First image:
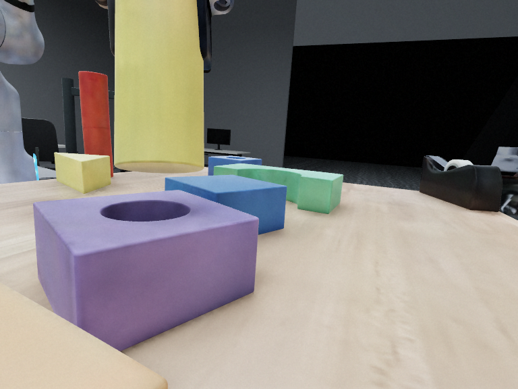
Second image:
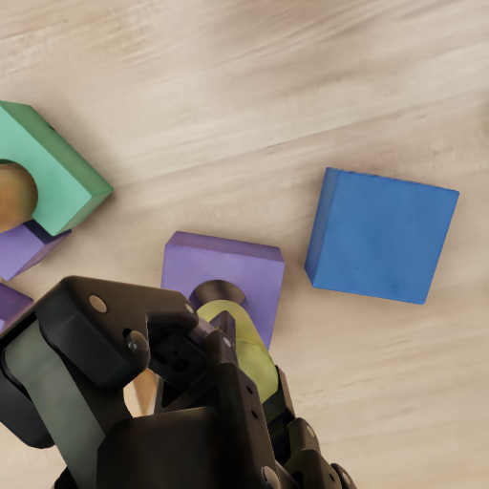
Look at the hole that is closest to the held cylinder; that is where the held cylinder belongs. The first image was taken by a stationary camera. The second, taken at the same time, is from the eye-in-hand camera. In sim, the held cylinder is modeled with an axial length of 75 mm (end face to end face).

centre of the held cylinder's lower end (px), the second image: (220, 330)
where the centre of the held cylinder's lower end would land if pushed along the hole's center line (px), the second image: (222, 316)
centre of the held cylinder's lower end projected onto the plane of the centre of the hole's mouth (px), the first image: (161, 210)
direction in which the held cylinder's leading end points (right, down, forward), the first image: [0.01, 1.00, -0.04]
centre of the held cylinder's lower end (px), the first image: (161, 168)
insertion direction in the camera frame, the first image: [-0.07, 0.98, 0.18]
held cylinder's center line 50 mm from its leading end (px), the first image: (161, 60)
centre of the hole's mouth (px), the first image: (147, 209)
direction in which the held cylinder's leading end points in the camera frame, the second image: [-0.13, -0.07, 0.99]

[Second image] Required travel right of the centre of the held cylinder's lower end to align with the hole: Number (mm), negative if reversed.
-4.0

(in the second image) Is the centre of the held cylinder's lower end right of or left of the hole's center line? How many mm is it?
right, 4.0 mm
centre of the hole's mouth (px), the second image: (217, 308)
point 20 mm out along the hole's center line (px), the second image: (215, 322)

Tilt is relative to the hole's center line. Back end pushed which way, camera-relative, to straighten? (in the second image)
Away from the camera.

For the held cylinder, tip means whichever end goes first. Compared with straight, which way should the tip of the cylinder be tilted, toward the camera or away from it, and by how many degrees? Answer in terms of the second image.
Toward the camera, 12°

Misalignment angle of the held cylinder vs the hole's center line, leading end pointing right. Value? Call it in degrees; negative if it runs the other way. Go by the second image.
-6

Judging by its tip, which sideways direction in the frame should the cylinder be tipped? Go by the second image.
Right

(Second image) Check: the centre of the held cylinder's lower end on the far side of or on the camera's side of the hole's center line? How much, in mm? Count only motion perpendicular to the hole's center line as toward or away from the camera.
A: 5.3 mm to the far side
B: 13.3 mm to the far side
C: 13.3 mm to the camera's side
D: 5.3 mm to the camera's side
A

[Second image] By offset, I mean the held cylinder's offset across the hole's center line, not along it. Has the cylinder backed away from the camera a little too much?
Yes
